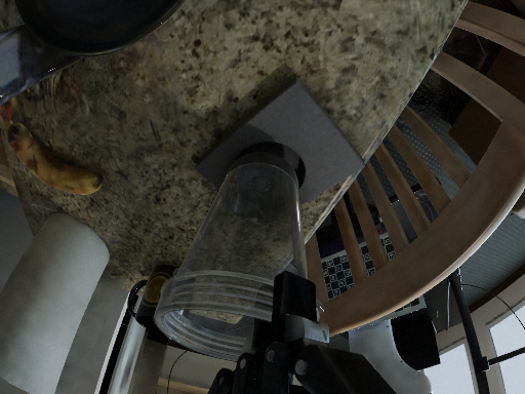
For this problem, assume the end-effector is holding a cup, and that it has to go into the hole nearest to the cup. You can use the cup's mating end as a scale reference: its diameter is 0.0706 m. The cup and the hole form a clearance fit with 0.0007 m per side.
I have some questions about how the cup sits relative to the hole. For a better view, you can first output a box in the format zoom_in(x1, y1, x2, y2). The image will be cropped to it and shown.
zoom_in(130, 90, 410, 370)
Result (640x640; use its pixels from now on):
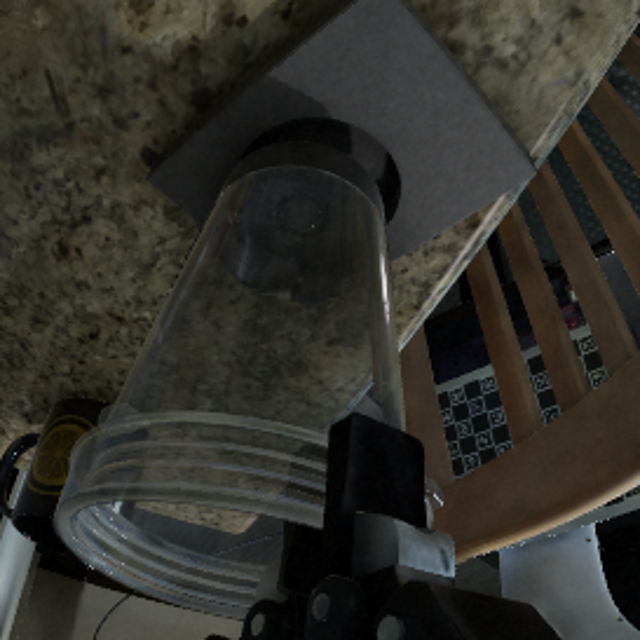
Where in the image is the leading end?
(302, 206)
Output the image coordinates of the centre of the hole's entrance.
(317, 190)
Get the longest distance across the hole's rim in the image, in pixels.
166
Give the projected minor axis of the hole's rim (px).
135
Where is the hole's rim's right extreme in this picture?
(399, 200)
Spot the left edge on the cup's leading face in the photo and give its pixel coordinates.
(225, 196)
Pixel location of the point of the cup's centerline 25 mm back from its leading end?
(295, 244)
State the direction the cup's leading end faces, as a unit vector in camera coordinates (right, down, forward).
[0.11, -0.65, 0.75]
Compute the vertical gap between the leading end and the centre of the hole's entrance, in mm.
6
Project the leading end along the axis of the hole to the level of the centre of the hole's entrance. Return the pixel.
(304, 197)
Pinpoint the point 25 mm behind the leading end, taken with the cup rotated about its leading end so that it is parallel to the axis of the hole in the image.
(298, 244)
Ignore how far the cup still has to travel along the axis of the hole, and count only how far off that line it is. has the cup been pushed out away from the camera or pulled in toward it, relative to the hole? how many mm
pushed out away from the camera, 5 mm
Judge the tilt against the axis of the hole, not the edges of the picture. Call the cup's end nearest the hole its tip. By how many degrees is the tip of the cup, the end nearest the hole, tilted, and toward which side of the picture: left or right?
2° to the right
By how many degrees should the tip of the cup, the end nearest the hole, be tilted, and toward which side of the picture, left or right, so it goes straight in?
2° to the left
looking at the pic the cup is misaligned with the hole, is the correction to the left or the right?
to the right
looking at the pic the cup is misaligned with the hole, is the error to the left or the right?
to the left
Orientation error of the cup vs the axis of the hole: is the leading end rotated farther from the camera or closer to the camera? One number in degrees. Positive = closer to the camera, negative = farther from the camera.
1
